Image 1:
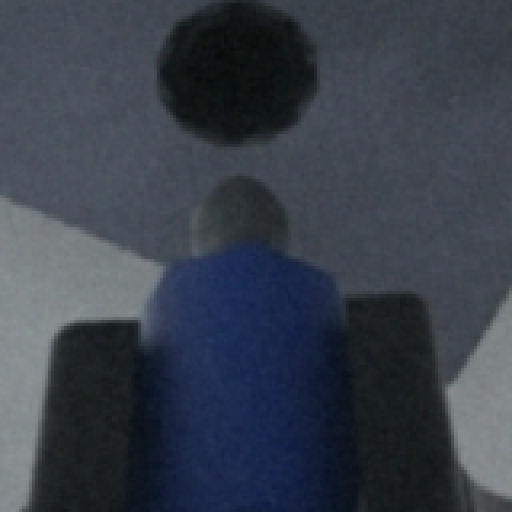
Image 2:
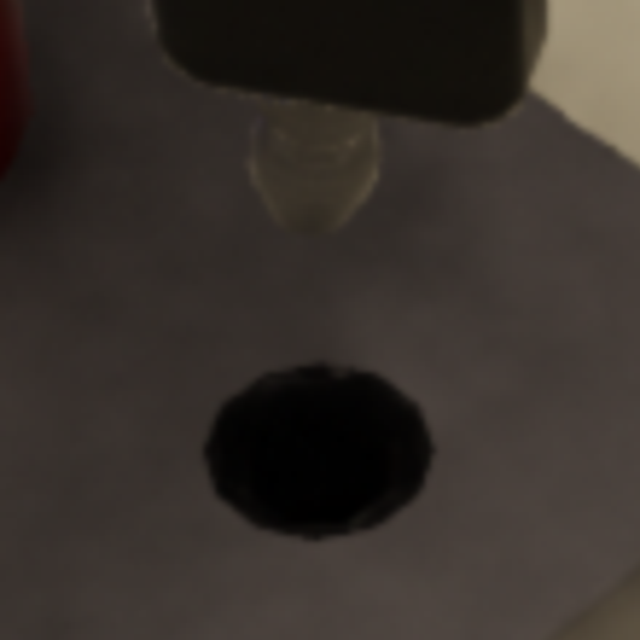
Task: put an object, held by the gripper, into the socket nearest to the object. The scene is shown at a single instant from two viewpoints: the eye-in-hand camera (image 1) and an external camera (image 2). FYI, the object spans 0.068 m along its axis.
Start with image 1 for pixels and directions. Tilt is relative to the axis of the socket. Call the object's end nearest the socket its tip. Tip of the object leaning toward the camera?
Yes
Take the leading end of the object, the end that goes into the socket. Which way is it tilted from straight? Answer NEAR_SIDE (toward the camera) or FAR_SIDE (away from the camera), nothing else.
NEAR_SIDE
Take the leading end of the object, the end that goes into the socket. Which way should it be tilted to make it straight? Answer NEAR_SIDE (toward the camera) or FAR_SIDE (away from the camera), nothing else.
FAR_SIDE
